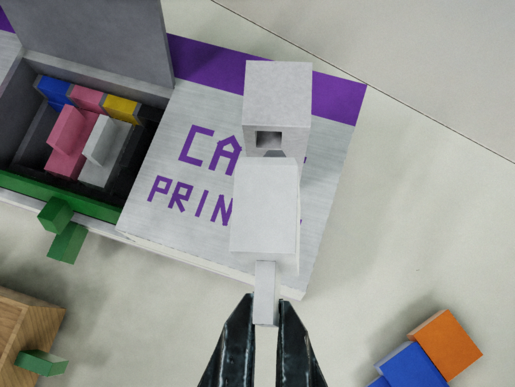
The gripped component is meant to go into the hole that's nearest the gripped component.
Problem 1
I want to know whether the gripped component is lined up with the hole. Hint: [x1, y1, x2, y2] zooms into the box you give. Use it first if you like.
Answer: [140, 110, 370, 340]
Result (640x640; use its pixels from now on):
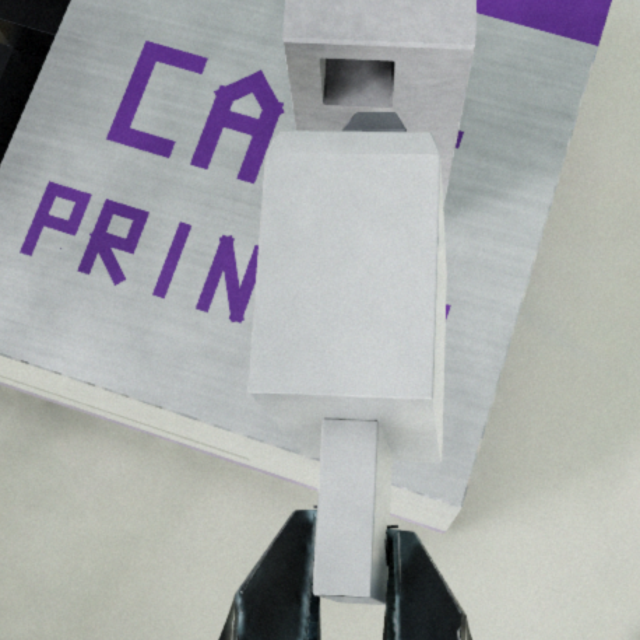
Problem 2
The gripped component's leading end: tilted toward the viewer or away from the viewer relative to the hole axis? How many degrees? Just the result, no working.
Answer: away, 1 deg
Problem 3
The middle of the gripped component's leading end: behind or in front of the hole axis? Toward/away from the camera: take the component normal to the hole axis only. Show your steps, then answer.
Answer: Leading end at (378, 128), hole at (357, 84)
Gap along the axis ≈ 9.9 mm
Pushed straight in, it lands at (382, 58)
Its miss has a component of 27.1 px toward the viewer
Scale that way ≈ 3.06 px/mm
Offset = 27.1 / 3.06 = 8.9 mm
Answer: in front
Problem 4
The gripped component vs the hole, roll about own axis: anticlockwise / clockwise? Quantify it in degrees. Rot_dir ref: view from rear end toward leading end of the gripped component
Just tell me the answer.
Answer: anticlockwise, 4 deg
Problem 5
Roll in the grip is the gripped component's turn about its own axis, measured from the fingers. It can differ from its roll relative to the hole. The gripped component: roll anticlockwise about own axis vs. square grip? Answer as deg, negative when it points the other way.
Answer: 5
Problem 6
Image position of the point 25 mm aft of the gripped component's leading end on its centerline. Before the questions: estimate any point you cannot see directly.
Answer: (370, 315)
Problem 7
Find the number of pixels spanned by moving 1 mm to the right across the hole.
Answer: 7.2
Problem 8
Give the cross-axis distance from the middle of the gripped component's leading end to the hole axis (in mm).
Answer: 9.4 mm
